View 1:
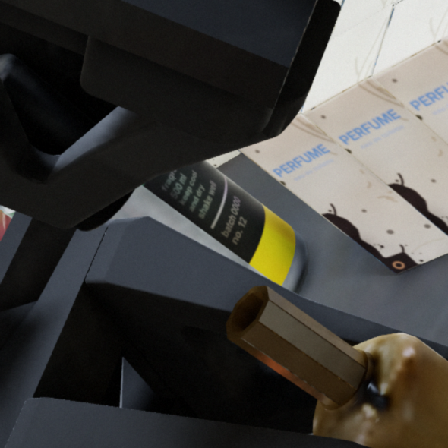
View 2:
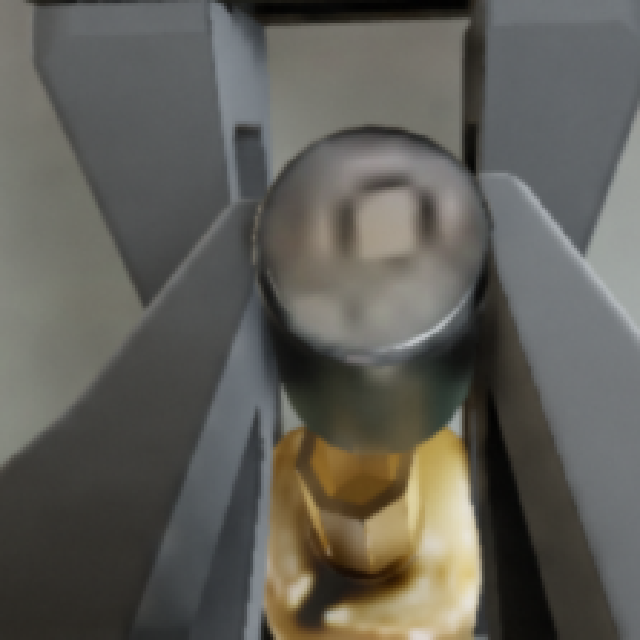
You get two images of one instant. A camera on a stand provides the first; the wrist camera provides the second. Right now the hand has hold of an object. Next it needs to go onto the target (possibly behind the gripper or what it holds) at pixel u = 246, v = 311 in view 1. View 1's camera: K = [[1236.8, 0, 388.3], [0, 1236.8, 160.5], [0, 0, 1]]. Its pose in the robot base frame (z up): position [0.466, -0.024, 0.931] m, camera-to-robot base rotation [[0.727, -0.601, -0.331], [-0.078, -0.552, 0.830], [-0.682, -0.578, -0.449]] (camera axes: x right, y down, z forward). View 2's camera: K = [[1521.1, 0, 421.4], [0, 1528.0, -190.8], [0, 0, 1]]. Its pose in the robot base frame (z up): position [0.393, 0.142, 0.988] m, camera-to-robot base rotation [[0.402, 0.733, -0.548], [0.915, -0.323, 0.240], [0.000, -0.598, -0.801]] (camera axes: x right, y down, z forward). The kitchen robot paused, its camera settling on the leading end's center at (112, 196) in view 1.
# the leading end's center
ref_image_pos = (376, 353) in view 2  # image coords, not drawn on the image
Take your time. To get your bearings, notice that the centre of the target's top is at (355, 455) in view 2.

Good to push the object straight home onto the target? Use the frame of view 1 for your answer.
No. Swing the object's tail end 3° toward the bottom of the picture and 2° to the far side, pivoting on its leading end. Move the object 0.0027 m toward the bottom of the picture and 0.0012 m to the near side. Then guide it straight on.
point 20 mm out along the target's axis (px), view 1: (163, 252)
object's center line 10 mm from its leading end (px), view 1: (68, 161)
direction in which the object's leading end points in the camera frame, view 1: [0.64, 0.61, 0.47]
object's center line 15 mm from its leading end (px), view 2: (375, 300)
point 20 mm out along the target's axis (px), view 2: (347, 395)
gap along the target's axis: 0.0333 m
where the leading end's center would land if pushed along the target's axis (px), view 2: (385, 460)
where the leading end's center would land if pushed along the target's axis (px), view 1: (253, 298)
